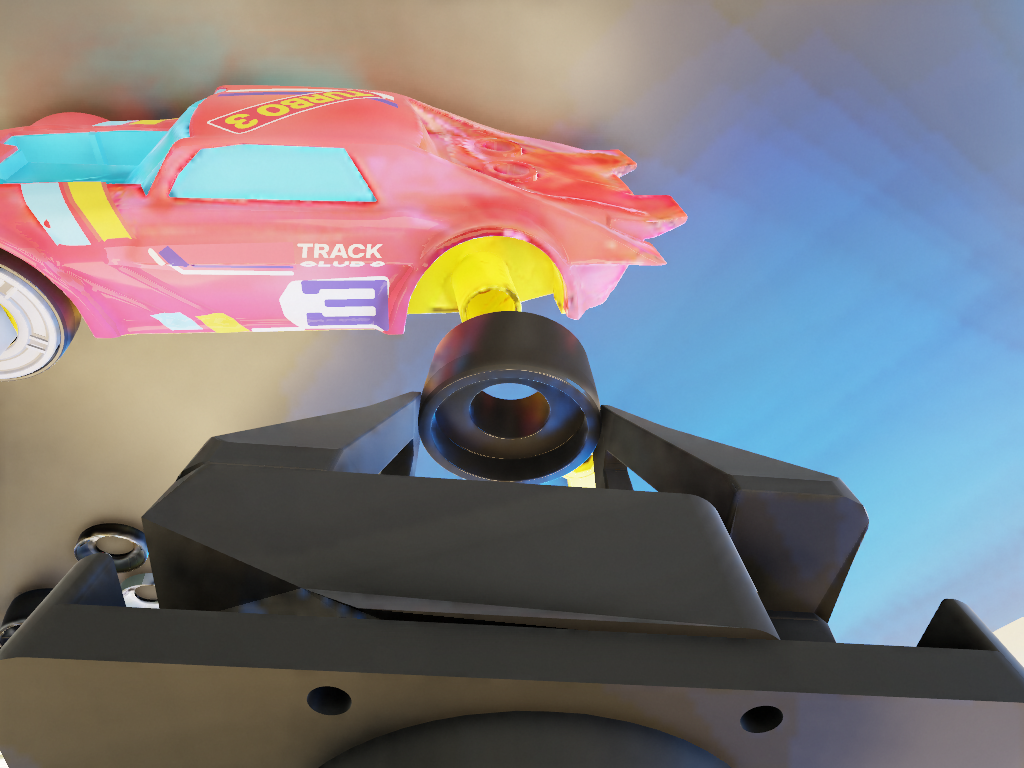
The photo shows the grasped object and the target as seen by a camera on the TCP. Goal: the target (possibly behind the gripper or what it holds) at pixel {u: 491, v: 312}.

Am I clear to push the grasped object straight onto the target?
No. Swing the grasped object's tail end 12.5° right and 3.1° towards the camera, pivoting on its leading end. Then guide it straight on.
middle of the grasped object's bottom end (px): (510, 372)
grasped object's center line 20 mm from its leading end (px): (509, 425)
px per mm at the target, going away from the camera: 2.6
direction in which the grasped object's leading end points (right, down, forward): [0.01, -0.70, 0.71]
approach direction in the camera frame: [-0.19, -0.62, 0.76]
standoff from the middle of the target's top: 31.9 mm
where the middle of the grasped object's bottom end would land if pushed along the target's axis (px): (491, 312)
